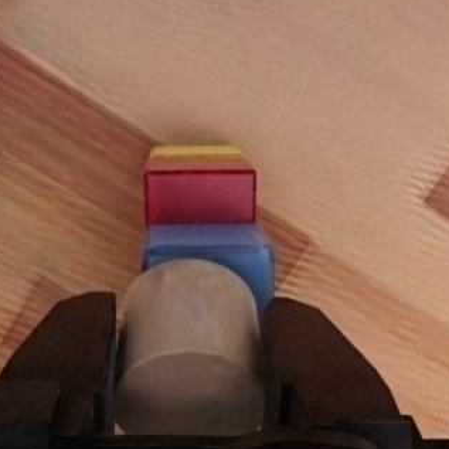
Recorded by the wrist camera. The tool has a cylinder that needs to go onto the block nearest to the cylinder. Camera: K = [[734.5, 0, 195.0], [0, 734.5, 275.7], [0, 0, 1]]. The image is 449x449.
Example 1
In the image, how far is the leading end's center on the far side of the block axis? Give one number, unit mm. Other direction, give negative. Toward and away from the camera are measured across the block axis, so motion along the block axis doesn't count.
-2.0
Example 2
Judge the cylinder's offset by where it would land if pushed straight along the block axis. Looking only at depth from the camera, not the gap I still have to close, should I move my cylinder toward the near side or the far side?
Toward the far side.
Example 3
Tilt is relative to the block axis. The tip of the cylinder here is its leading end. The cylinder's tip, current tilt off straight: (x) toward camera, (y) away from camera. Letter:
x
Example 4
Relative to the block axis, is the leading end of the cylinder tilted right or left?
right
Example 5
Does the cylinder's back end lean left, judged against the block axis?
yes
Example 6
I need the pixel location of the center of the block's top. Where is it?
x=208, y=310
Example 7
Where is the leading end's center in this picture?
x=189, y=312
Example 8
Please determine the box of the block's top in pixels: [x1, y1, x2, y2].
[140, 246, 275, 371]
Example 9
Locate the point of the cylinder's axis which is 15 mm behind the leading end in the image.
x=189, y=358
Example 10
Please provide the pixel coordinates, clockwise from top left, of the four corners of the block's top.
x=140, y=248, x=275, y=246, x=273, y=368, x=143, y=371
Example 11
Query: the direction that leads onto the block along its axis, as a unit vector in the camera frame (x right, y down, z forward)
[-0.03, -0.26, 0.97]
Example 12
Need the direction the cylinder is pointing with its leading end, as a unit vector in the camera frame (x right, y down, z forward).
[-0.01, -0.59, 0.81]
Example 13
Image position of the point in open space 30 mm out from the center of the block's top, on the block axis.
x=216, y=358
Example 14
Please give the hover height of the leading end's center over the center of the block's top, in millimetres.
6.1
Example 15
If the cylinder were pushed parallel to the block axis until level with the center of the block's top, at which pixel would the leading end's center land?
x=188, y=303
